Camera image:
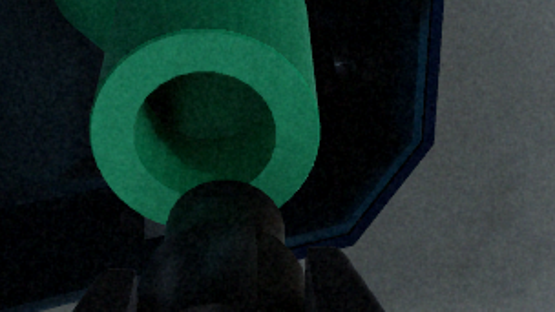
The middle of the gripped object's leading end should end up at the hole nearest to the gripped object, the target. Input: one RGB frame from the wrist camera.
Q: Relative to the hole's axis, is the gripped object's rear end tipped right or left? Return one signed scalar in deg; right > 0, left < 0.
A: 0
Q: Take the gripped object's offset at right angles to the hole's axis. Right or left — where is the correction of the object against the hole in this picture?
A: Left
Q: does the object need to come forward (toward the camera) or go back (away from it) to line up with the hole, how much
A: back, 2 mm
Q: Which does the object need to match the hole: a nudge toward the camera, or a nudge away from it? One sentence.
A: It needs a nudge away from the camera.
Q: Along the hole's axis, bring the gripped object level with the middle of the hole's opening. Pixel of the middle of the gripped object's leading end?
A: (228, 119)
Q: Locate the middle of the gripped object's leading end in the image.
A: (225, 227)
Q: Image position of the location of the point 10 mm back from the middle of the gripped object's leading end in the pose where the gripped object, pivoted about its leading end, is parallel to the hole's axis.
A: (223, 285)
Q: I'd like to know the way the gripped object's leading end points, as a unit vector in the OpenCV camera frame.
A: [-0.03, -0.37, 0.93]
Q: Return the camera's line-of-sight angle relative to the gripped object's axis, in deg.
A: 33 deg
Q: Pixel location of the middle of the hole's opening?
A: (204, 135)
